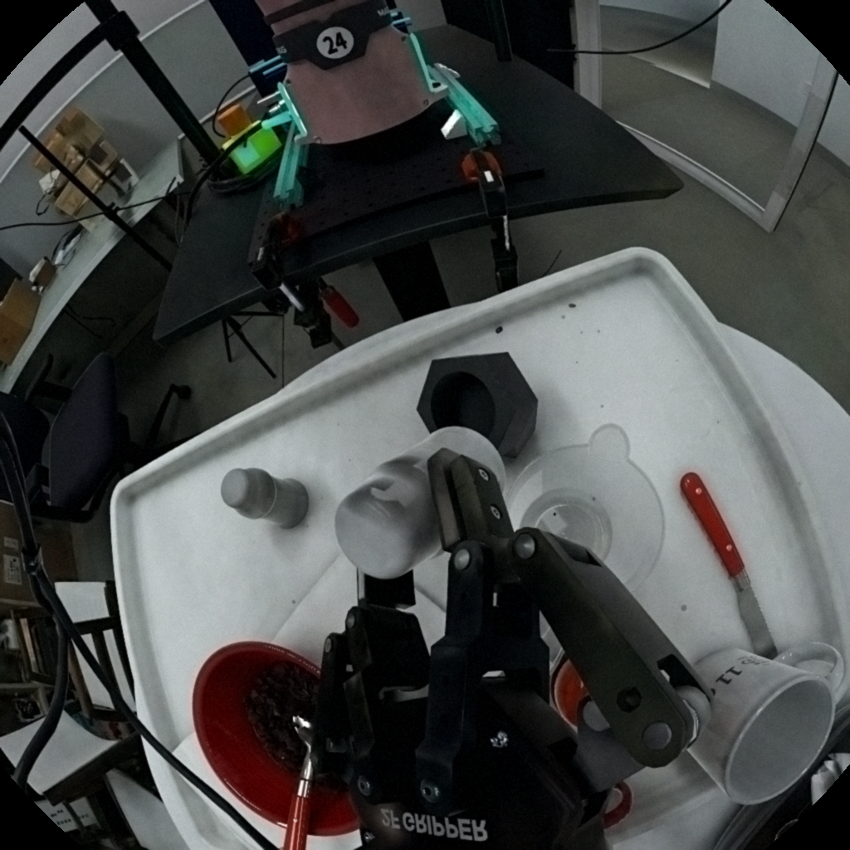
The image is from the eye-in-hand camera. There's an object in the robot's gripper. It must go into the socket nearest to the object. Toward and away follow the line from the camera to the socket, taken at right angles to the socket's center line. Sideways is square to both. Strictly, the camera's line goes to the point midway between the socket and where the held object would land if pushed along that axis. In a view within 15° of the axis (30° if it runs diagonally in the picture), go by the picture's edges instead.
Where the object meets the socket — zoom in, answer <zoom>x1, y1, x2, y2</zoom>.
<zoom>270, 210, 760, 700</zoom>
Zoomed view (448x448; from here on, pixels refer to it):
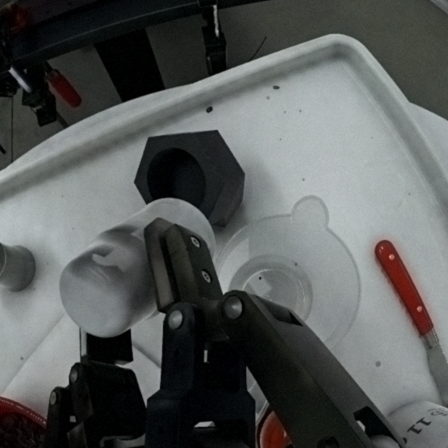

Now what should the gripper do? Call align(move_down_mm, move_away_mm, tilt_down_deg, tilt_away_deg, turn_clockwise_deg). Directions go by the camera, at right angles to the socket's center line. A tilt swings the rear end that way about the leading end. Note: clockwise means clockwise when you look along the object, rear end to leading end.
align(-29.6, 18.4, -2, 10, 0)
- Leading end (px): (173, 241)
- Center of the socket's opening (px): (174, 182)
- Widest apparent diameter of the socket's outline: 70 px
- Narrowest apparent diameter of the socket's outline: 57 px
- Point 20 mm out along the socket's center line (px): (156, 189)
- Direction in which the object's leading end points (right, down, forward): [0.48, -0.19, 0.86]
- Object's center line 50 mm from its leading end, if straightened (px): (102, 281)
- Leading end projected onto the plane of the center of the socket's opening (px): (216, 215)
